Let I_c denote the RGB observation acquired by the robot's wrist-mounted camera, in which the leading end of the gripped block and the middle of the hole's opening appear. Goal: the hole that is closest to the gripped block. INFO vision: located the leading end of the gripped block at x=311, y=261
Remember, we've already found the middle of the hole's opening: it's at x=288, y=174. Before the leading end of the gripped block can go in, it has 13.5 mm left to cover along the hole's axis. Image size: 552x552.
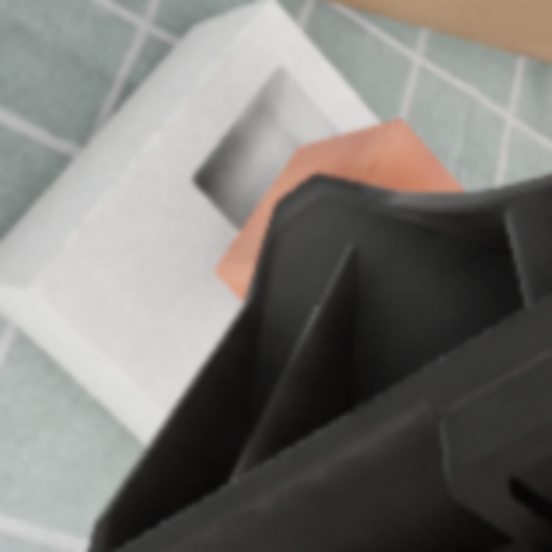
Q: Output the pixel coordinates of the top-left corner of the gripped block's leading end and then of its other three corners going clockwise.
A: x=298, y=143, x=397, y=252, x=325, y=389, x=210, y=271

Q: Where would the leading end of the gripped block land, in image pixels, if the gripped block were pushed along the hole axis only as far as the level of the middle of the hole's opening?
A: x=276, y=259

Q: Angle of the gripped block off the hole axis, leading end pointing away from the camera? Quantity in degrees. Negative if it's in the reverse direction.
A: -0.9

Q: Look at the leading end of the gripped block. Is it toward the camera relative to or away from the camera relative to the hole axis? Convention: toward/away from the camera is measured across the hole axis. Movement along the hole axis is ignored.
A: Toward

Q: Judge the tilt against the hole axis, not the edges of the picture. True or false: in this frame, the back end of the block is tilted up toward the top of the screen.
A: True

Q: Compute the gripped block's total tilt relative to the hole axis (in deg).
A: 4.4 deg
